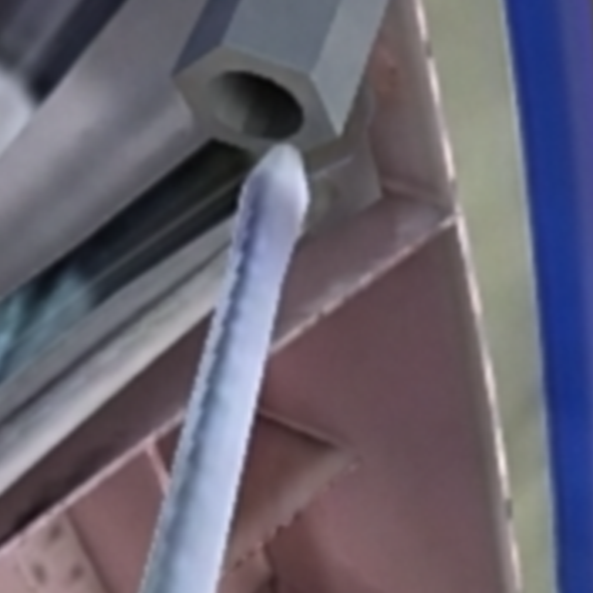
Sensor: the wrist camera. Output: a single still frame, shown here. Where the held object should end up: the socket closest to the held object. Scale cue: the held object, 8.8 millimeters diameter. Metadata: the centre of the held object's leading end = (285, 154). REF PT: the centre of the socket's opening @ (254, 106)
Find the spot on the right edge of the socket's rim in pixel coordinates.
(303, 125)
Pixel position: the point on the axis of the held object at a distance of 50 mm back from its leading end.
(206, 470)
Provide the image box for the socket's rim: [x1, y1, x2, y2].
[204, 70, 304, 139]
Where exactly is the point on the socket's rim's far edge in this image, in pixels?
(244, 134)
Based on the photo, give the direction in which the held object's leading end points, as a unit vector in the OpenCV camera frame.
[0.16, -0.79, 0.59]
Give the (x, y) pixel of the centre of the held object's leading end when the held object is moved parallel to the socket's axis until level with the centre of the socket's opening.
(292, 136)
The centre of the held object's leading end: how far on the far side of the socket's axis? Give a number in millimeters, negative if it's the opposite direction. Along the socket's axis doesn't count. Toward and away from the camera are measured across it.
+3.4
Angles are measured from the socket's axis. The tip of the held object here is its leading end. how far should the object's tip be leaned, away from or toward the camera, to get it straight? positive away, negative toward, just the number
-13°
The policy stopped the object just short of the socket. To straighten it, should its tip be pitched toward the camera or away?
Its tip should be pitched toward the camera.
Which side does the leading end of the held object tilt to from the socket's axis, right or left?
left
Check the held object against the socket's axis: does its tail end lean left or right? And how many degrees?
right, 4°
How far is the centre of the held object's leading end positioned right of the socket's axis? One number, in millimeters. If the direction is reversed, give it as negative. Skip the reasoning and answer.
+6.4
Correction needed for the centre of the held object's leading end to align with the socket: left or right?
left
